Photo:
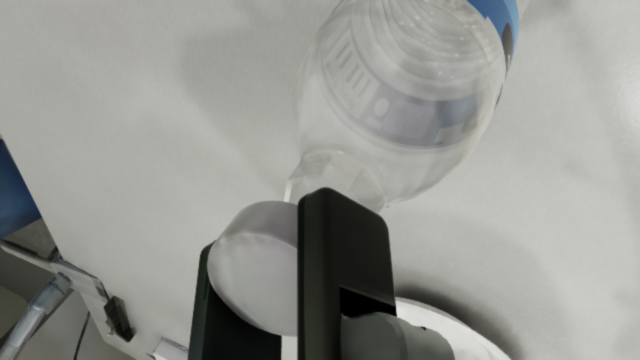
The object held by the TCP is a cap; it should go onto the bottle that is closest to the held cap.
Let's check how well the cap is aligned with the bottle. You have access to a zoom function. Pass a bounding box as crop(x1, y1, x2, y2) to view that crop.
crop(210, 160, 410, 360)
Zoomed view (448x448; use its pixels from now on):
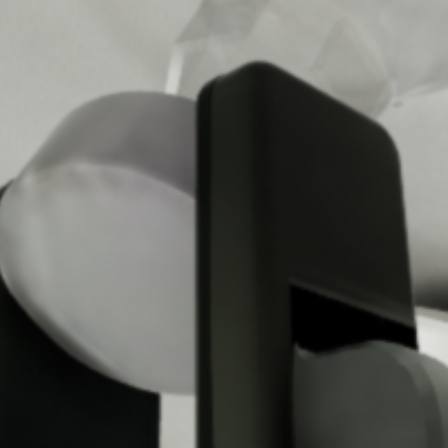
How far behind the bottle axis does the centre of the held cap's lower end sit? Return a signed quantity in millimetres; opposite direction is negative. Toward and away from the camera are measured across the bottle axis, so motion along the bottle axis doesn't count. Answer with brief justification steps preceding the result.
Leading end at [179, 206], bottle at [259, 112]
Gap along the axis ≈ 15.9 mm
Pushed straight on, it lands at [244, 97]
Its miss has a component of 5.7 px toward the viewer
Scale that way ≈ 5.32 px/mm
Offset = 5.7 / 5.32 = 1.1 mm
=> -1.1
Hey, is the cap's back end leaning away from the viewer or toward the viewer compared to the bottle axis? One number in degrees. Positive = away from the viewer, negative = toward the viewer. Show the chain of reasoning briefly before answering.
If it were straight, the cap would be seen about 60° from end-on
It's seen about 47° from end-on
Its back end leans 60 - 47 = 13° toward the viewer, so its leading end points away from the viewer
=> -13
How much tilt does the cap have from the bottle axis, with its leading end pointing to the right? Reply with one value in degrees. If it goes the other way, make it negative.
-1
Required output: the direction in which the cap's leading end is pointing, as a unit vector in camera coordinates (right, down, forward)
[0.32, -0.53, 0.79]
